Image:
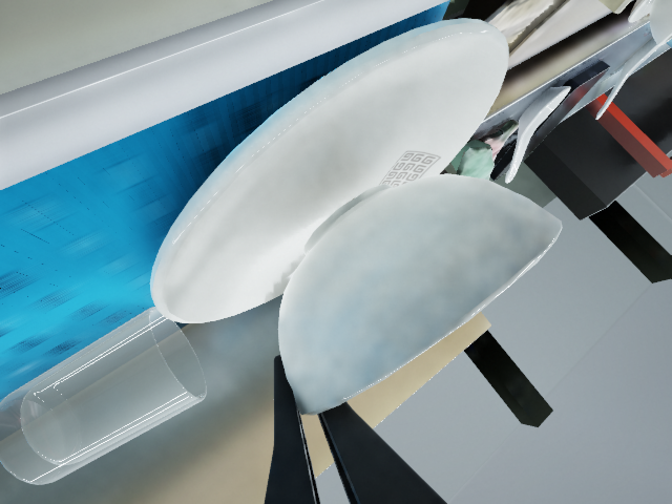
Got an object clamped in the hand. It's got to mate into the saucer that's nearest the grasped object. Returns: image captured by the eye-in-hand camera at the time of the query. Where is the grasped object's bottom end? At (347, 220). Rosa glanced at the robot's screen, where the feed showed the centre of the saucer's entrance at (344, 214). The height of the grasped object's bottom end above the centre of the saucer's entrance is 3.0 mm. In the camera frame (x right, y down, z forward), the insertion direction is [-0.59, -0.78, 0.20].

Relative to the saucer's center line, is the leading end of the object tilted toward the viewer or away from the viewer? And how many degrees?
1° toward
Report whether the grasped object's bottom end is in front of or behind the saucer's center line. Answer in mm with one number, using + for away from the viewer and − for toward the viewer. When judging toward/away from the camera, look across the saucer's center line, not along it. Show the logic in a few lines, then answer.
Leading end at (347, 220), saucer at (344, 214)
Gap along the axis ≈ 3.0 mm
Pushed straight in, it lands at (342, 215)
Its miss has a component of 0.9 px toward the viewer
Scale that way ≈ 0.64 px/mm
Offset = 0.9 / 0.64 = 1.4 mm
Final answer: -1.4
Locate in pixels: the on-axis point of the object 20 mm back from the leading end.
(376, 258)
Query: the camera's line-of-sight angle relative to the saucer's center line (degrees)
74
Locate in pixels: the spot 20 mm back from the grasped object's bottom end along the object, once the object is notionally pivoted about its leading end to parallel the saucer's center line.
(376, 257)
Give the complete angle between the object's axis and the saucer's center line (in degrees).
1
